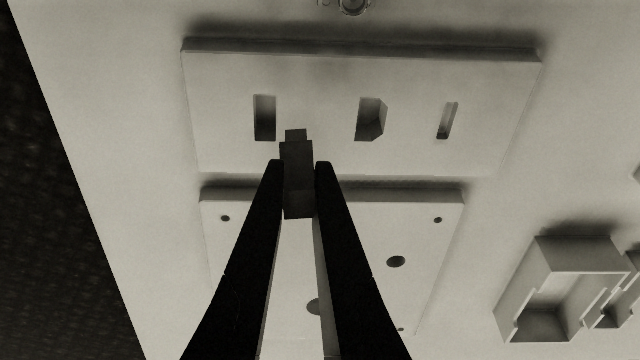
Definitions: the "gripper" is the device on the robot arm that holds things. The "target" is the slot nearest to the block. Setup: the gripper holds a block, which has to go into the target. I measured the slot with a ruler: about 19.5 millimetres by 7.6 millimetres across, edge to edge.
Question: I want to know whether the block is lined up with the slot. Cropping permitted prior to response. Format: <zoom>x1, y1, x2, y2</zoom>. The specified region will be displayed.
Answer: <zoom>200, 30, 400, 230</zoom>
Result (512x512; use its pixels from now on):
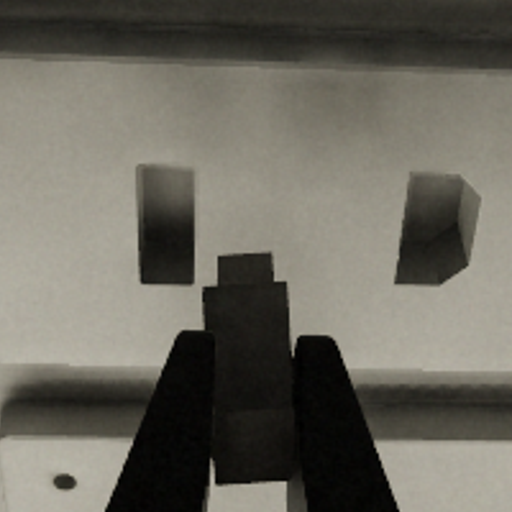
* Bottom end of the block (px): [250, 319]
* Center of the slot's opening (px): [166, 227]
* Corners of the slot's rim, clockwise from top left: [135, 164], [194, 166], [194, 285], [140, 284]
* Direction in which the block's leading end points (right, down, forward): [-0.05, -0.57, 0.82]
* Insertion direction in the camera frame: [-0.05, -0.68, 0.74]
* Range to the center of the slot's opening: 16.4 cm
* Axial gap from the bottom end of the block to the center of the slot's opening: 19.6 mm
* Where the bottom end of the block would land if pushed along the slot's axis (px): [248, 227]
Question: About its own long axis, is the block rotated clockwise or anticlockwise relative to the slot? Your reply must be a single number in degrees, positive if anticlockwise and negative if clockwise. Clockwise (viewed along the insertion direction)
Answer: +5.7
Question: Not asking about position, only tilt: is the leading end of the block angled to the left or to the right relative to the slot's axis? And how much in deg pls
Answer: 0.3° right
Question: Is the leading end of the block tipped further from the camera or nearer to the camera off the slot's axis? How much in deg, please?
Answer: 7.8° further
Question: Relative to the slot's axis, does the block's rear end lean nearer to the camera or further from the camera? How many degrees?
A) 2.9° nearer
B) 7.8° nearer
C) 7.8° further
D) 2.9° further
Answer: B
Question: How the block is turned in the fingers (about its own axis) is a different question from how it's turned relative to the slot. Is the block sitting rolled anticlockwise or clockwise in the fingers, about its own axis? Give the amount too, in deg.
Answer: 7.0° anticlockwise
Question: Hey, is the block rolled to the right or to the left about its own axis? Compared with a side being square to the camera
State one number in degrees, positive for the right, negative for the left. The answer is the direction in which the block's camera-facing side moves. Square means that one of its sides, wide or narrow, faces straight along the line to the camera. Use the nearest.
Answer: -2.8
